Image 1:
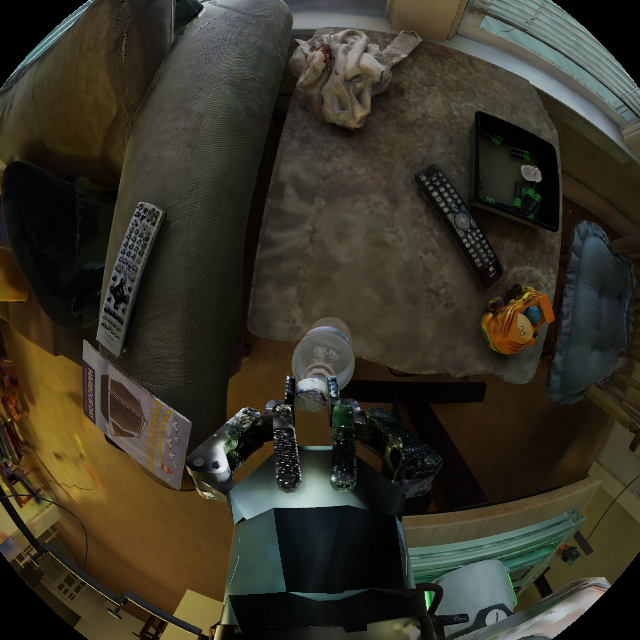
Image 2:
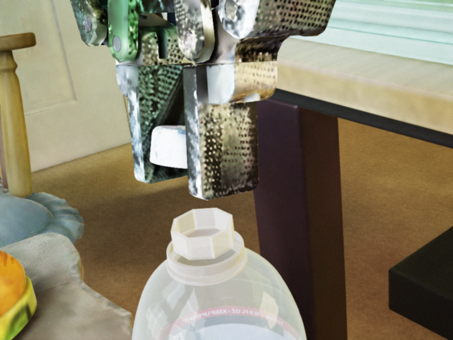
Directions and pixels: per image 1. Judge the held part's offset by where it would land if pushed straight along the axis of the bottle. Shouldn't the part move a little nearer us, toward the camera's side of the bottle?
No

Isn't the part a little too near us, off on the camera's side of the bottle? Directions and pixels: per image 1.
Yes

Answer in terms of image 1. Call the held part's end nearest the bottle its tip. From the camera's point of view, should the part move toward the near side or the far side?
Toward the far side.

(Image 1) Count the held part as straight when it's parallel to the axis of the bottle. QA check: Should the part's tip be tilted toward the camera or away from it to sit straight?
The tip should be tilted 17° away from the camera.

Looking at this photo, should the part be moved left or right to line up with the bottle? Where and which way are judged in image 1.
It should be moved right.

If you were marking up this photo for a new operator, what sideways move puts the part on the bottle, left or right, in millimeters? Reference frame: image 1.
Right, 3.1 mm

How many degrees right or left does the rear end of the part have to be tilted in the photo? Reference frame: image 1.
12° left.
